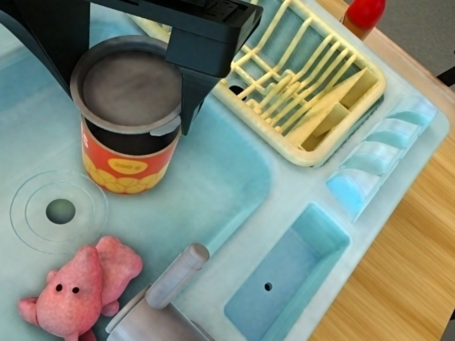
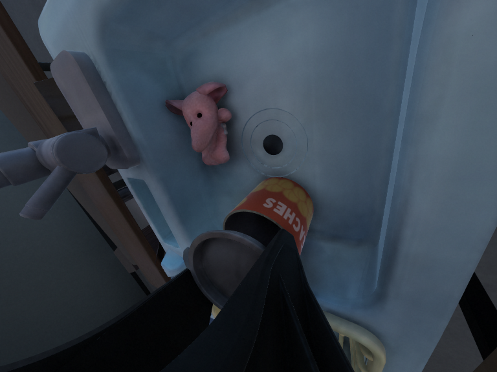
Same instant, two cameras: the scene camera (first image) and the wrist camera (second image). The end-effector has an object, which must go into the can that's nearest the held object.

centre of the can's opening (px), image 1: (134, 114)
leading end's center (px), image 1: (134, 89)
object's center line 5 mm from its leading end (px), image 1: (133, 84)
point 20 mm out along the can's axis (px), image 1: (138, 94)
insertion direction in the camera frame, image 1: [-0.30, 0.46, 0.84]
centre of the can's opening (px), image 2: (257, 243)
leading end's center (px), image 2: (239, 270)
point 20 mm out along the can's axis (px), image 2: (243, 265)
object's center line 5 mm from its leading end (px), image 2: (235, 276)
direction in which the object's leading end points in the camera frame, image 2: [0.40, -0.32, 0.86]
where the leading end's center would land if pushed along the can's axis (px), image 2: (257, 241)
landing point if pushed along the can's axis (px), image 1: (129, 115)
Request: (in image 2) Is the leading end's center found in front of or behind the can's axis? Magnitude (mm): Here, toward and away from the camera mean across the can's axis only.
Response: in front, 3.0 mm
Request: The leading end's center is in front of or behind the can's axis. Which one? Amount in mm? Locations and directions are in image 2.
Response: in front, 3.0 mm
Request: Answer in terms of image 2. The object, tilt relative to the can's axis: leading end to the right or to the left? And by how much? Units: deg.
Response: left, 1°
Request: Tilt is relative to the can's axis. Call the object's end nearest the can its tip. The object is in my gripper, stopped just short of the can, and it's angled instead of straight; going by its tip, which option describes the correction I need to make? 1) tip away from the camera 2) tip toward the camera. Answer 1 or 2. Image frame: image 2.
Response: 2
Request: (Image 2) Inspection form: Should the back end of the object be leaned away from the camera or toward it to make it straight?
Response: The back end should be leaned 12° away from the camera.
